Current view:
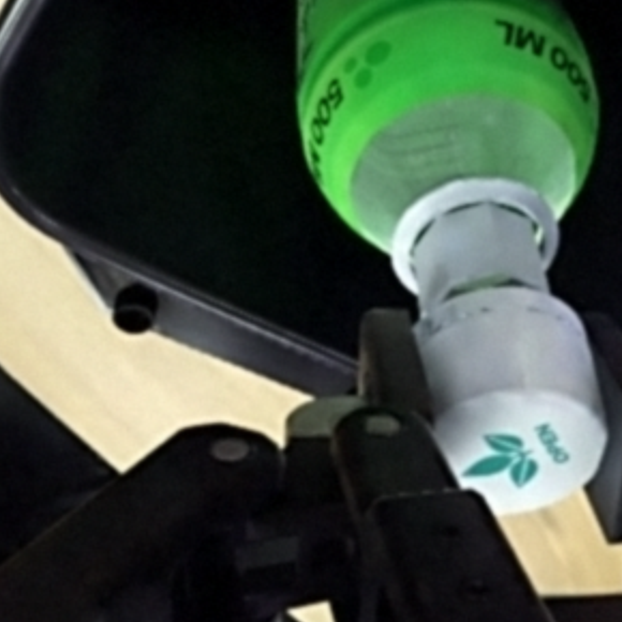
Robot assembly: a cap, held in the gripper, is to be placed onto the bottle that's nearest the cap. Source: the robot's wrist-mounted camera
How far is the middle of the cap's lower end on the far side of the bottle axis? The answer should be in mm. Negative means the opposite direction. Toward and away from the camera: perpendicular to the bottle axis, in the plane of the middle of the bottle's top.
-10.9
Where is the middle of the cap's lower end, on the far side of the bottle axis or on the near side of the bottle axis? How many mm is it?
near side, 10.9 mm
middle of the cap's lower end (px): (492, 354)
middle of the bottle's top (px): (489, 318)
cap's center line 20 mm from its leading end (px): (509, 455)
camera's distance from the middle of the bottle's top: 18.5 cm
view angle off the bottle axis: 47°
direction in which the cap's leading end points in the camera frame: [0.01, -0.63, 0.77]
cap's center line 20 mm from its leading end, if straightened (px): (509, 457)
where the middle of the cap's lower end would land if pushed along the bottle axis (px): (477, 275)
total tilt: 1°
